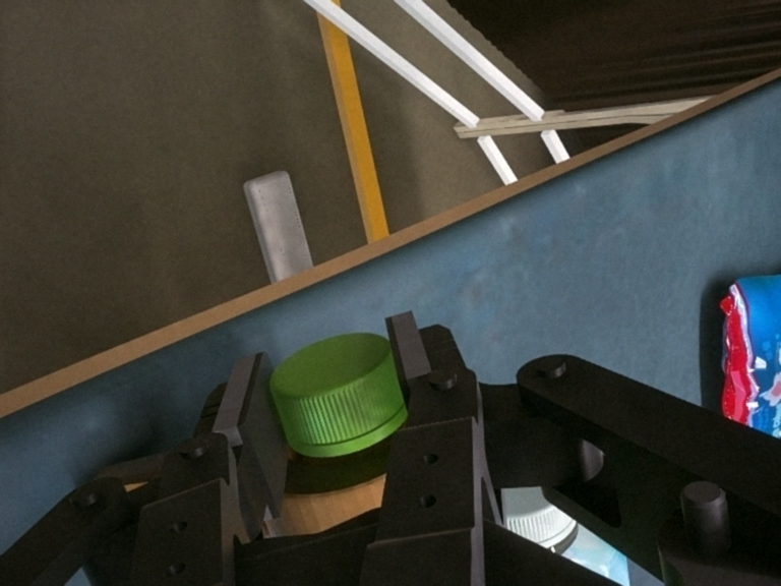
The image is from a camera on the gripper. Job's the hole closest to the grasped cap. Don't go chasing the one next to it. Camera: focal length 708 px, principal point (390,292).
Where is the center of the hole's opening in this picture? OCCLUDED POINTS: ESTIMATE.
(344,427)
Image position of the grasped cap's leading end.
(349,418)
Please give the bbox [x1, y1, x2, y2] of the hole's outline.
[284, 394, 405, 466]
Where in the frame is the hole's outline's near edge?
(354,460)
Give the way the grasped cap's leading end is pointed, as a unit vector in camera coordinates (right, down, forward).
[0.26, 0.90, 0.34]
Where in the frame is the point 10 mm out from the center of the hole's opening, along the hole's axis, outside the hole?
(333,393)
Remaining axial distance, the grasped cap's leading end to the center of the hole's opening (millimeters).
5.6 mm
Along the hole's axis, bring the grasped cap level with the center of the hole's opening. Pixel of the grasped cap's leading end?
(355,438)
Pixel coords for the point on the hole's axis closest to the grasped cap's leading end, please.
(338,408)
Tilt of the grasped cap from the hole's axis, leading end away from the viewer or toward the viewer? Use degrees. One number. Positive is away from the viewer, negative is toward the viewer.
-1
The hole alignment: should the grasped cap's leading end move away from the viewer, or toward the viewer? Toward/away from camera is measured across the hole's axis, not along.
away
